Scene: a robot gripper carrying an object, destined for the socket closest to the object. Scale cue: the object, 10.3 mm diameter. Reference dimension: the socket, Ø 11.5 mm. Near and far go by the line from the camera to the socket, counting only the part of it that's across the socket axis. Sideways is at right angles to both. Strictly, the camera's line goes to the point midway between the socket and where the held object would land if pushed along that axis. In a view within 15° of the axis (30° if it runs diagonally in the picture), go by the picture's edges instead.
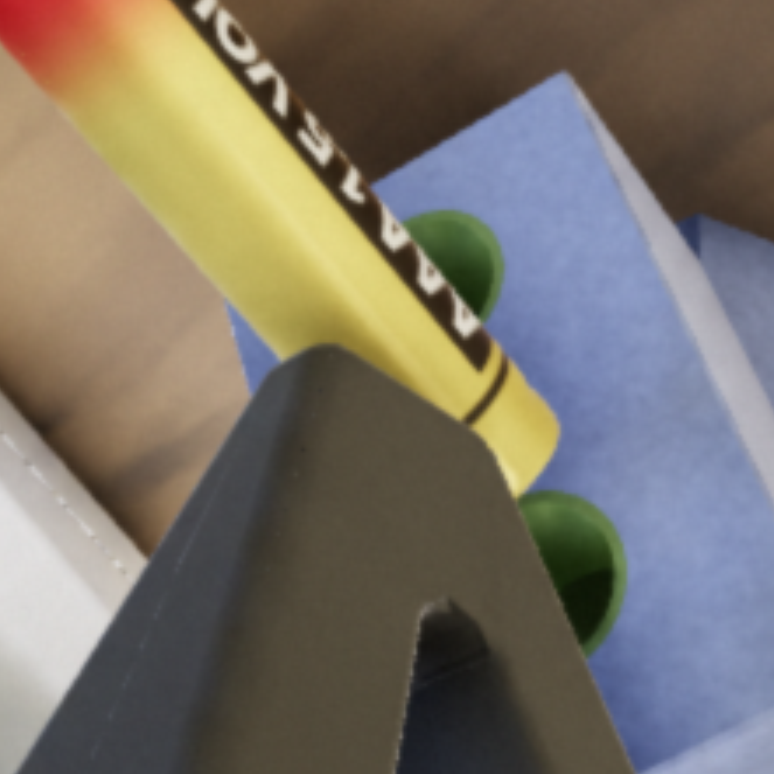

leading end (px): (501, 482)
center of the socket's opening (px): (531, 585)
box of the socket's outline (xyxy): [451, 502, 614, 672]
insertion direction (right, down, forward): [0.43, 0.43, 0.79]
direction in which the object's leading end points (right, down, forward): [0.59, 0.71, 0.39]
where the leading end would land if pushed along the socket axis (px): (556, 530)
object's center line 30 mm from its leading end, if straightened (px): (233, 242)

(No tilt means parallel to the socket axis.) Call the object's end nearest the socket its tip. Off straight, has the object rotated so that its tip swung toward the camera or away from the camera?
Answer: Toward the camera

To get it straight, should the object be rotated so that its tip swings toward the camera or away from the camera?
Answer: Away from the camera

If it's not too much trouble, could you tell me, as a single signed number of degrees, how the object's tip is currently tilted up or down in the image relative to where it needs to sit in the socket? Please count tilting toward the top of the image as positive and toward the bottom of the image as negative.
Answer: -8°

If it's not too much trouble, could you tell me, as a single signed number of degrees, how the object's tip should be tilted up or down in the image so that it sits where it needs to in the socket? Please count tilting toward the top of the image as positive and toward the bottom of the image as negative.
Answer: +8°

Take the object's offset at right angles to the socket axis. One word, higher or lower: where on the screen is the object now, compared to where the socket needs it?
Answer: higher
